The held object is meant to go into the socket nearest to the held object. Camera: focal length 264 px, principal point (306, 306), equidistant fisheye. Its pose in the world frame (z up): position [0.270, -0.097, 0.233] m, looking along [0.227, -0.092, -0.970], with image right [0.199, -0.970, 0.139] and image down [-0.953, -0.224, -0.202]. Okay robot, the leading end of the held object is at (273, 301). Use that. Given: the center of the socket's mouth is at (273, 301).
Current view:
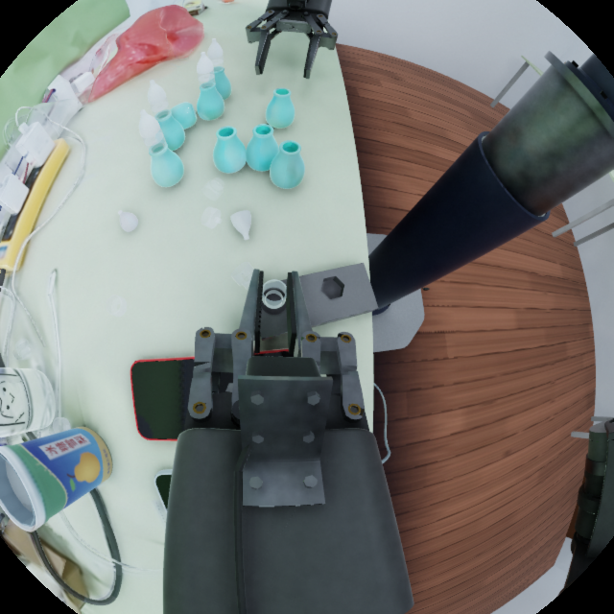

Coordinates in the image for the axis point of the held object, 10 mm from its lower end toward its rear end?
(274, 295)

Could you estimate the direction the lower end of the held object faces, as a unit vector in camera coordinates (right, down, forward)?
[-0.15, 0.42, 0.89]

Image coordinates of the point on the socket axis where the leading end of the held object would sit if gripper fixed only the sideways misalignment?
(273, 300)

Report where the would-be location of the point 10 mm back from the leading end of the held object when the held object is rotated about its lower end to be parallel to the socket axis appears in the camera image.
(273, 298)

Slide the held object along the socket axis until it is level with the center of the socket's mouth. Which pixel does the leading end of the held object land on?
(273, 301)

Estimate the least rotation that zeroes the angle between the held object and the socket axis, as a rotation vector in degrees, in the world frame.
[2, -13, 0]

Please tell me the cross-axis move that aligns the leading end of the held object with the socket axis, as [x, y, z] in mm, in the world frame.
[0.2, -0.2, 0.0]

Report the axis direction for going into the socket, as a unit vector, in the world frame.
[0.00, 0.00, -1.00]

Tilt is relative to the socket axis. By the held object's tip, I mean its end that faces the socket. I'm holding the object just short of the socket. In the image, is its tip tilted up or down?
Down

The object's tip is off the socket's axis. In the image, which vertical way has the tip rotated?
Down
